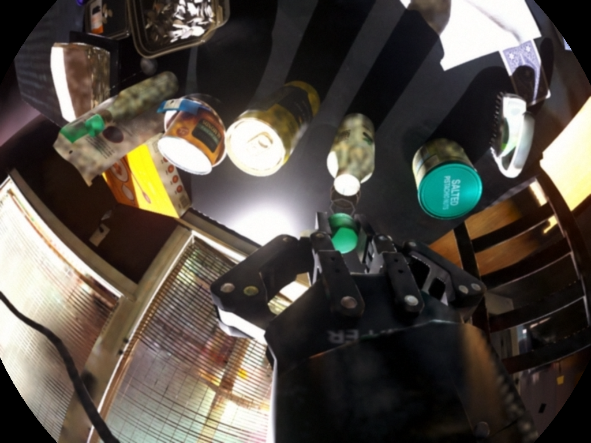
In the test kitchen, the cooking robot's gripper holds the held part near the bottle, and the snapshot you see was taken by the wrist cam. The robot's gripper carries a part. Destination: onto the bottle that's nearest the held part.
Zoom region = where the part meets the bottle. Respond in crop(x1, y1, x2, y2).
crop(270, 180, 370, 280)
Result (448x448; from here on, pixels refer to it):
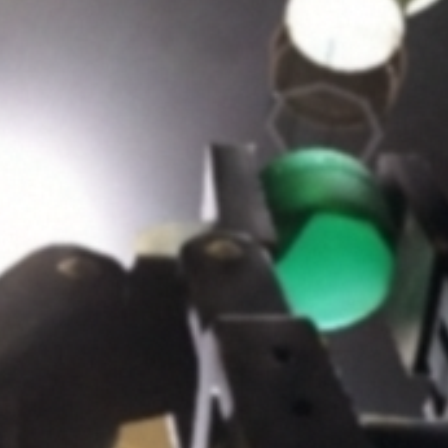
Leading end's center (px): (311, 212)
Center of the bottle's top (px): (322, 128)
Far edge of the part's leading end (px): (303, 271)
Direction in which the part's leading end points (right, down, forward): [0.04, -0.51, 0.86]
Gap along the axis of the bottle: 9.9 mm
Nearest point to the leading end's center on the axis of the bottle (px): (314, 168)
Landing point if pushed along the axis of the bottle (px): (319, 172)

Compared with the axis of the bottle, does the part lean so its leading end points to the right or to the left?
Left

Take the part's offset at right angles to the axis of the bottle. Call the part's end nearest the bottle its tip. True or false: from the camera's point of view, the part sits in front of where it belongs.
False

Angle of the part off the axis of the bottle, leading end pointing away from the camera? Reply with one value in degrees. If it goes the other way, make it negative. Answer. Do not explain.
18
